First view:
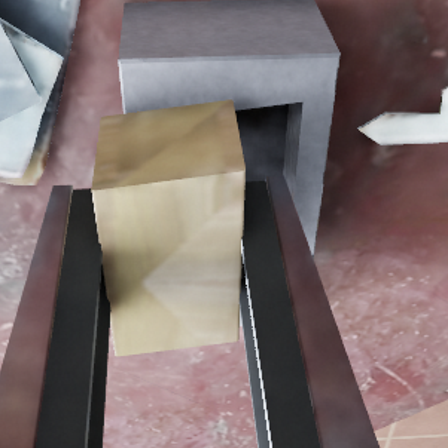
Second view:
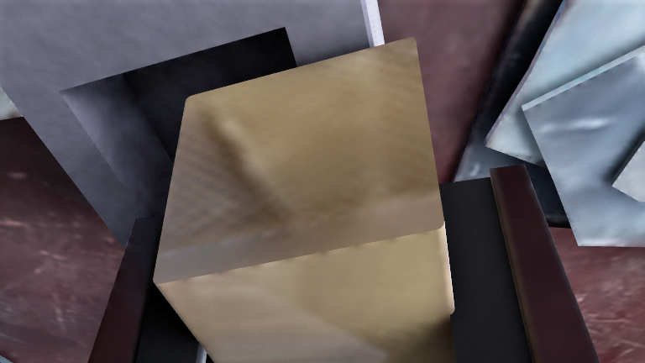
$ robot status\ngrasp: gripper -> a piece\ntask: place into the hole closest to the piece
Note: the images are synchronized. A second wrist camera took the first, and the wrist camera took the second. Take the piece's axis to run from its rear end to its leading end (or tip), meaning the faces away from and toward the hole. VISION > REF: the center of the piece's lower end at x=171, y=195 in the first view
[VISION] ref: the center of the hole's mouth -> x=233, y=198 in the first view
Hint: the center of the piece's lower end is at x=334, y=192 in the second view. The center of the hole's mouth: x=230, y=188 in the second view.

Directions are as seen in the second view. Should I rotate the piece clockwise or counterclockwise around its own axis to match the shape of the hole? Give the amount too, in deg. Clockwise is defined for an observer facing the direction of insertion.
0°

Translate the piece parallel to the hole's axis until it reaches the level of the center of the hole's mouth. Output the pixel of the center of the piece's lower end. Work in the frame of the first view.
x=170, y=192

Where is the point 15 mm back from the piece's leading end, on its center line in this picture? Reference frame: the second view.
x=336, y=277

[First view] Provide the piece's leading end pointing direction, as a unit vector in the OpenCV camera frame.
[-0.07, -0.63, 0.78]

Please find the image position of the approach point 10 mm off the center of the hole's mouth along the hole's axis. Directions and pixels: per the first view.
x=236, y=223

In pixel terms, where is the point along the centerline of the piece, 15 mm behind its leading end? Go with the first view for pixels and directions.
x=172, y=234

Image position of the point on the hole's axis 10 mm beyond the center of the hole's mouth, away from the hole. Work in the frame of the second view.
x=224, y=241

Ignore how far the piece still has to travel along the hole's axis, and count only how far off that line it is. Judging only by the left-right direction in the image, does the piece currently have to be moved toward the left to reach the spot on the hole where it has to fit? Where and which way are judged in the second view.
Yes

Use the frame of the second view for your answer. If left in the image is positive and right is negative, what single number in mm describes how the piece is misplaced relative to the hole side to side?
-15.9 mm

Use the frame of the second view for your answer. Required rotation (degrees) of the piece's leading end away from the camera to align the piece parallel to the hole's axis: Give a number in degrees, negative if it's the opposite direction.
0

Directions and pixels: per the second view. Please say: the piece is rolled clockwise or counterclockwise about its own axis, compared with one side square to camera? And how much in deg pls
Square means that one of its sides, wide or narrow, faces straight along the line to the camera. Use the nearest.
10° counterclockwise

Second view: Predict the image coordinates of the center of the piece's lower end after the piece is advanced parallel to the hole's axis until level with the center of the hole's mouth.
x=334, y=185

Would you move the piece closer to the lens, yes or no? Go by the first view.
No

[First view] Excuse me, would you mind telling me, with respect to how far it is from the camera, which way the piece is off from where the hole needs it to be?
Too near the camera

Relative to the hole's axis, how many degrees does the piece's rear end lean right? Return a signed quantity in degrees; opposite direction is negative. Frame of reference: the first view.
0
